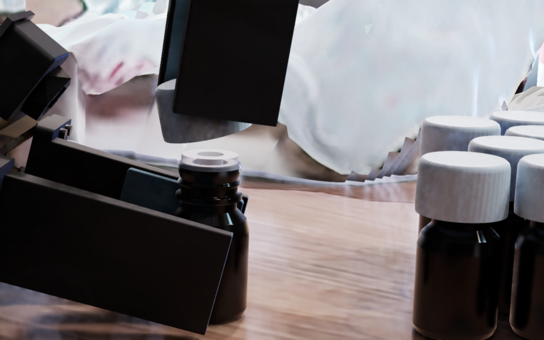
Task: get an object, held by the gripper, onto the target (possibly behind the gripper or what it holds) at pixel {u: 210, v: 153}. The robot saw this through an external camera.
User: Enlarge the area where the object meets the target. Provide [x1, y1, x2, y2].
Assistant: [120, 80, 270, 230]
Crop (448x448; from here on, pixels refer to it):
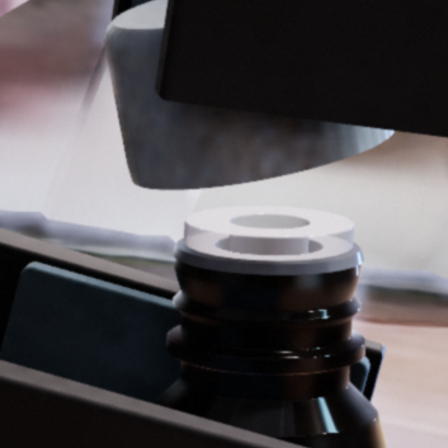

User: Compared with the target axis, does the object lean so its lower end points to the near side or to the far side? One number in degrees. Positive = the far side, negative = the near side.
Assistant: 1

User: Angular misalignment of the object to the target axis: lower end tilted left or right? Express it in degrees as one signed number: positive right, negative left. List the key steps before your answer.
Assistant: Lower end at (263, 153)
10 mm back along its center line: (244, 56)
If it were straight, that would be at (266, 54)
The difference has a component of 21.9 px left
At about 10.0 px/mm, that's 21.9 / 10.0 = 2.2 mm
Its back end leans asin(2.2 / 10) = 13° that way, so its lower end points right
So: 13

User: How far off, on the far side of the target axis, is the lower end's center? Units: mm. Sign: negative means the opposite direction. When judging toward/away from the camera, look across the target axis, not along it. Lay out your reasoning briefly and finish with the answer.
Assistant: Lower end at (263, 153), target at (269, 221)
Gap along the axis ≈ 6.0 mm
Pushed straight on, it lands at (261, 211)
Its miss has a component of 9.0 px to the far side
Scale that way ≈ 1.83 px/mm
Offset = 9.0 / 1.83 = 4.9 mm
So: 4.9
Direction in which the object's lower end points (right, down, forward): [0.18, 0.96, 0.22]
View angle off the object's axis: 79°
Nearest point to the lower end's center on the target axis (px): (271, 161)
